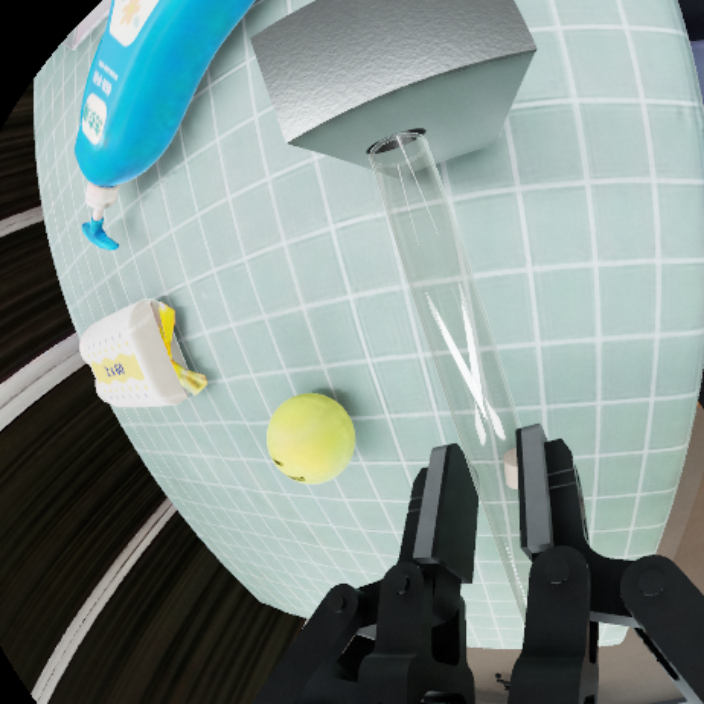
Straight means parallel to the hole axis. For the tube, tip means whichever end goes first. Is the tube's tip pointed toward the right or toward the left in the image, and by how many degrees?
Toward the right, 2.3°
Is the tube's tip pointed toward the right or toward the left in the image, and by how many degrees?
Toward the right, 2.3°
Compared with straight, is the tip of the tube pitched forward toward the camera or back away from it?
The tip is pitched back away from the camera.
